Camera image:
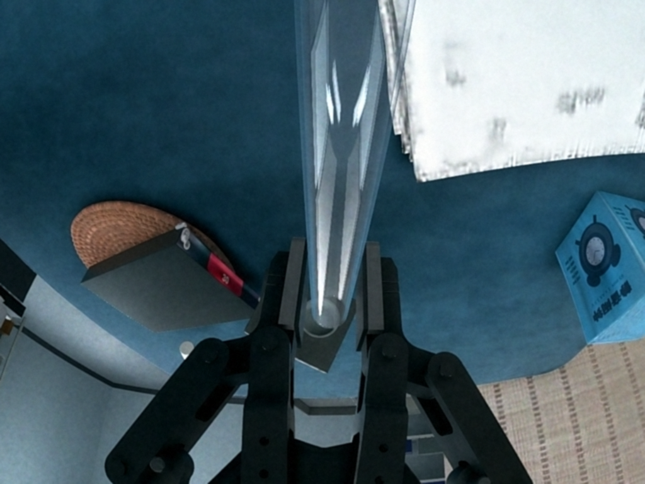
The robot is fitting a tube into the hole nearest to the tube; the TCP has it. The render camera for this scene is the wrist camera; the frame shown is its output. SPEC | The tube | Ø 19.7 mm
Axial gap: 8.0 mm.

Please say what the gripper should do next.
Swing the tube's rear end 2.8° to the right and 7.6° toward the bottom of the picture, pivoting on its leading end. Move the tube 0.53 cm to the left and 0.21 cm toward the bottom of the picture. Then push it straight in.
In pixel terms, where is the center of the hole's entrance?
[319, 317]
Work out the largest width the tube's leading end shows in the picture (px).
36
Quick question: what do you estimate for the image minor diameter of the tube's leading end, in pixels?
33
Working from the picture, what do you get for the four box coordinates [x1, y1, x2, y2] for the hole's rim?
[301, 299, 337, 335]
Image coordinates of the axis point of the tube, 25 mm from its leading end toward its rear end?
[331, 296]
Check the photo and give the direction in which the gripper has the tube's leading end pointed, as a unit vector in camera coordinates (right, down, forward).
[-0.01, 0.49, 0.87]
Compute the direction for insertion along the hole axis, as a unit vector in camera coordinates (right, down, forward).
[-0.06, 0.37, 0.93]
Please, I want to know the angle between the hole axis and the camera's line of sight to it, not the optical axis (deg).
9.4
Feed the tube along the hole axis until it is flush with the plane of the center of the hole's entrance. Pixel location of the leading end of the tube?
[328, 314]
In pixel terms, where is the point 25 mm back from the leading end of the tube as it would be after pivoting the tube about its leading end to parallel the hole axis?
[333, 302]
